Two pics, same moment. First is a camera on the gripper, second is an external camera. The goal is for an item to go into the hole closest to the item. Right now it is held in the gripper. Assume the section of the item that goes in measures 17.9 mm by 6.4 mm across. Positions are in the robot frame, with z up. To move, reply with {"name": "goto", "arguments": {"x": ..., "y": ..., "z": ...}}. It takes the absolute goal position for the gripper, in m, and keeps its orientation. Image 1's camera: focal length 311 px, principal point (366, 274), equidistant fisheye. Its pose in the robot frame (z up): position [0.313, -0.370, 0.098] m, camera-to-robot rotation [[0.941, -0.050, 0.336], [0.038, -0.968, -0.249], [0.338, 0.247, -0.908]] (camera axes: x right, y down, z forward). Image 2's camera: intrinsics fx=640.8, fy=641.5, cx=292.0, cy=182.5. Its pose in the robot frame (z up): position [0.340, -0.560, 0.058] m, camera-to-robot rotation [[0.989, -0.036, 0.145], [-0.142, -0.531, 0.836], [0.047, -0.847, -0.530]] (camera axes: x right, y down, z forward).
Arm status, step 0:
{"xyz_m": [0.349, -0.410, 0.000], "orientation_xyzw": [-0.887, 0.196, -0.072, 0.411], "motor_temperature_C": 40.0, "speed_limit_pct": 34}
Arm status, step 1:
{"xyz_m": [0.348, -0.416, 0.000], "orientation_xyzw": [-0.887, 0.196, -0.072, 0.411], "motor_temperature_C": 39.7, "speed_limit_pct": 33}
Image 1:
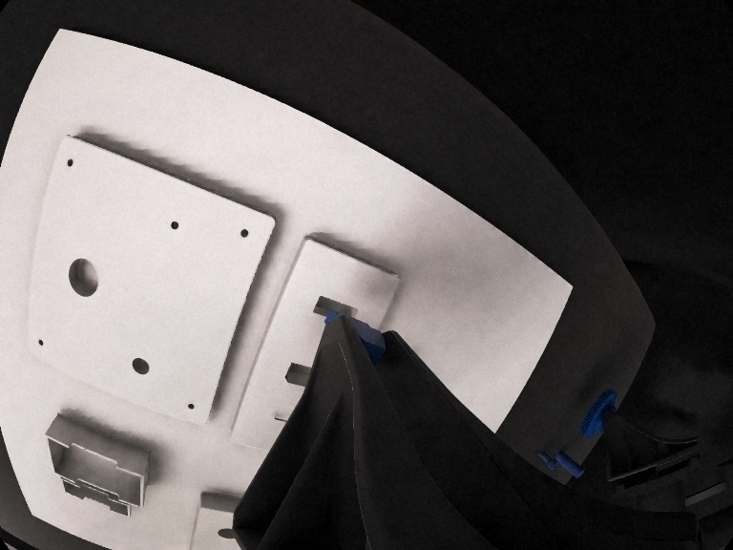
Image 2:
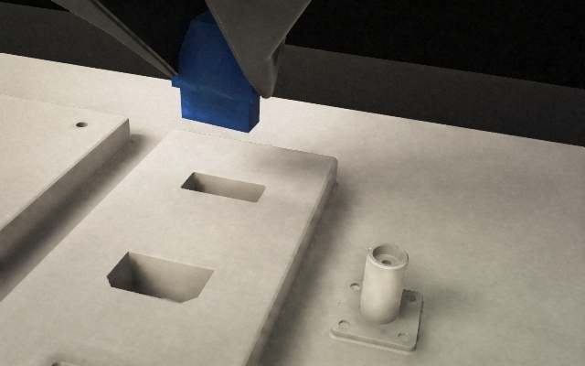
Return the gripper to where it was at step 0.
{"name": "goto", "arguments": {"x": 0.349, "y": -0.410, "z": 0.000}}
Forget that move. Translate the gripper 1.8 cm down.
{"name": "goto", "arguments": {"x": 0.348, "y": -0.416, "z": -0.018}}
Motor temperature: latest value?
39.7 C
